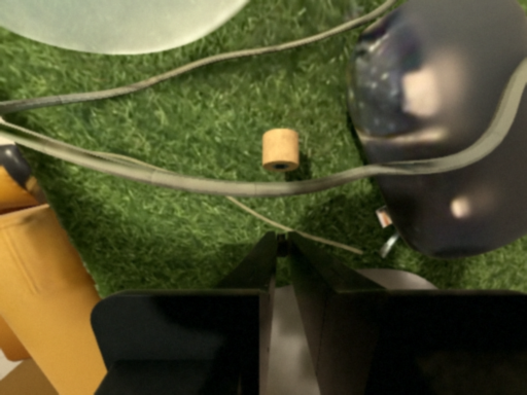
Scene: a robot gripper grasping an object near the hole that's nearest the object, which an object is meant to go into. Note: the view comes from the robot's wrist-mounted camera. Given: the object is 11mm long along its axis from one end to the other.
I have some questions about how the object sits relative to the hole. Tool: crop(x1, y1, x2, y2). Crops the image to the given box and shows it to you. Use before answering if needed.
crop(210, 140, 340, 270)
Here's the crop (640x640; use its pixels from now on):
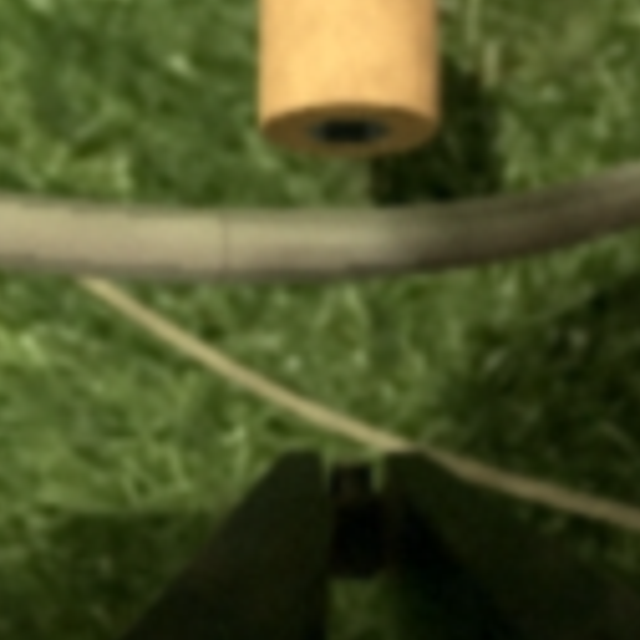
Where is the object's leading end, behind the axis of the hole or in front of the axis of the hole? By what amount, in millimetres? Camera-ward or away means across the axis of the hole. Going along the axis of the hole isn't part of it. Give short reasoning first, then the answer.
Leading end at (351, 461), hole at (348, 131)
Gap along the axis ≈ 34.6 mm
Pushed straight in, it lands at (351, 143)
Its miss has a component of 11.3 px away from the viewer
Scale that way ≈ 2.73 px/mm
Offset = 11.3 / 2.73 = 4.1 mm
Final answer: Behind, 4.1 mm
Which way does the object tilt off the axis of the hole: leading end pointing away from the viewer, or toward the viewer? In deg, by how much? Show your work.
If it were straight, the object would be seen about 91° from end-on
It's seen about 106° from end-on
Its back end leans 106 - 91 = 15° away from the viewer, so its leading end points toward the viewer
Final answer: Toward, 15°
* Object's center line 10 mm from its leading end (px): (350, 553)
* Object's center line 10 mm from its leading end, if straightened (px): (351, 559)
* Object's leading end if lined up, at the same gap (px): (348, 462)
